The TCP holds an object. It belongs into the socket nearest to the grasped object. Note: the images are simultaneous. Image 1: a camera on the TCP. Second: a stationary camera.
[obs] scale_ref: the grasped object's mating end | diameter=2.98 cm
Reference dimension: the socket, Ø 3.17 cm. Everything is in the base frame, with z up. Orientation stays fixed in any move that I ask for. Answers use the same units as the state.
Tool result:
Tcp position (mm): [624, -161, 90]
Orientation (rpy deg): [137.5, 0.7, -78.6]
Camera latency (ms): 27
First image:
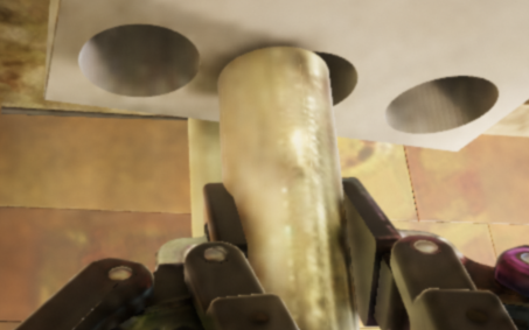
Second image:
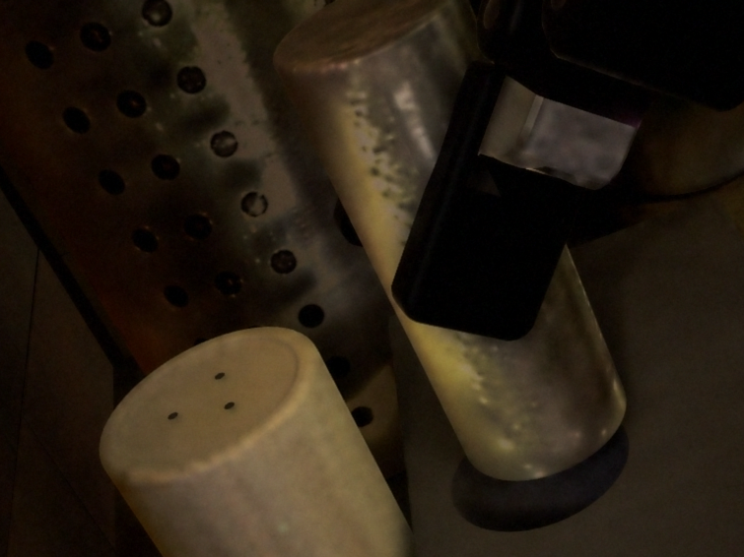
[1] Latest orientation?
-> [137.5, 0.7, -78.6]
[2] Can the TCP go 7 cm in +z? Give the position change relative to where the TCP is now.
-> [0, 0, 70]
